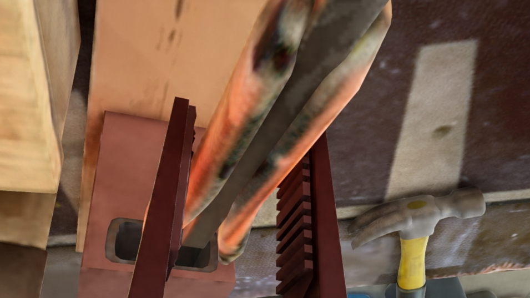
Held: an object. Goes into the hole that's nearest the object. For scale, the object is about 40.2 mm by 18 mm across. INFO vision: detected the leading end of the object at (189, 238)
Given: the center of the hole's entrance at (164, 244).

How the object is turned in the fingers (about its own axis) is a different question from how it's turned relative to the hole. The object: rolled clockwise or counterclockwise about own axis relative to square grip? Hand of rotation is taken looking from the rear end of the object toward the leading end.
Counterclockwise
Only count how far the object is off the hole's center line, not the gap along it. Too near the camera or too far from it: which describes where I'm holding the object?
Too near the camera.
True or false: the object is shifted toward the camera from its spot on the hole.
True
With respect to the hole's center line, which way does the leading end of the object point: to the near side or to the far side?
Far side
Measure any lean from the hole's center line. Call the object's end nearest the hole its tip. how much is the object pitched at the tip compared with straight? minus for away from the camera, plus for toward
-14°
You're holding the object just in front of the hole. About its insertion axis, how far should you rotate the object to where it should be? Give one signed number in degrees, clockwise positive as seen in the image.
-2°
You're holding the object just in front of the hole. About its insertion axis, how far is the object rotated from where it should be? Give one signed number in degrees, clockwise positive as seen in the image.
+2°
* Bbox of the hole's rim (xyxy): [113, 220, 211, 269]
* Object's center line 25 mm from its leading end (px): (203, 216)
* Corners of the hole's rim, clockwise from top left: (117, 220), (209, 232), (211, 269), (113, 258)
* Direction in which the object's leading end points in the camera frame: [-0.22, 0.38, 0.90]
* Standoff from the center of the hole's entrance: 12.3 mm
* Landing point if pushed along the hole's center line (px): (182, 253)
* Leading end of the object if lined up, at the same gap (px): (169, 228)
